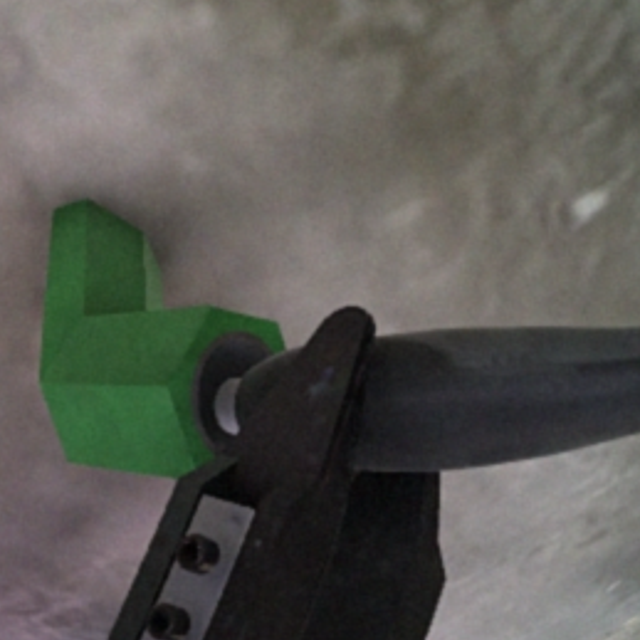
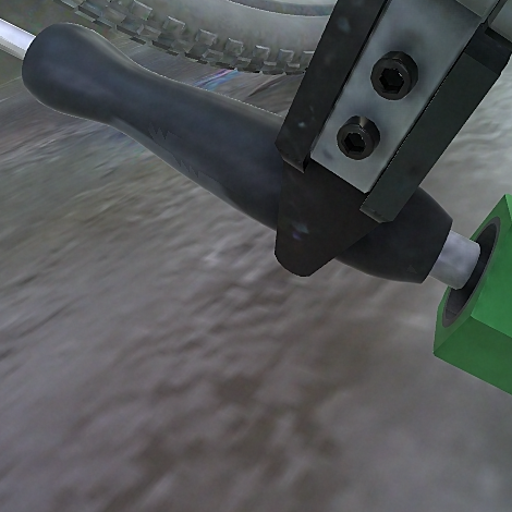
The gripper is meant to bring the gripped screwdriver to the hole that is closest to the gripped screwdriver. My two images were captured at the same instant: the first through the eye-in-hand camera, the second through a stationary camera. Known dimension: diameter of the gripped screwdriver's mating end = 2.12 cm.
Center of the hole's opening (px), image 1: [241, 397]
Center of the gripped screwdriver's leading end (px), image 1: [232, 406]
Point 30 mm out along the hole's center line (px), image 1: [374, 394]
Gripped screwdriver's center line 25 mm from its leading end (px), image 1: [343, 404]
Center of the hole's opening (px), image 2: [469, 270]
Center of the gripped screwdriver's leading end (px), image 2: [469, 267]
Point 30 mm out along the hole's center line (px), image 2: [343, 207]
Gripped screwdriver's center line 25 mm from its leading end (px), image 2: [359, 212]
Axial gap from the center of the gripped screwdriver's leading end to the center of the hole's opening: 1.2 mm
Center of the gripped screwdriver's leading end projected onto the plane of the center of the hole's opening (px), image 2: [474, 270]
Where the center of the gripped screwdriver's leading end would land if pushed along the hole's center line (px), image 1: [227, 406]
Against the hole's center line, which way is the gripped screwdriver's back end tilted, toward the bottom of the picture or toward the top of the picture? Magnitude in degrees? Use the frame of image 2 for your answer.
0°
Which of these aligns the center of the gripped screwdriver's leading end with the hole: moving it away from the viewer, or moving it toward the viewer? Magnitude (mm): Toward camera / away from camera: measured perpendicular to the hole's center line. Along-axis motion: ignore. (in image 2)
3.9 mm away
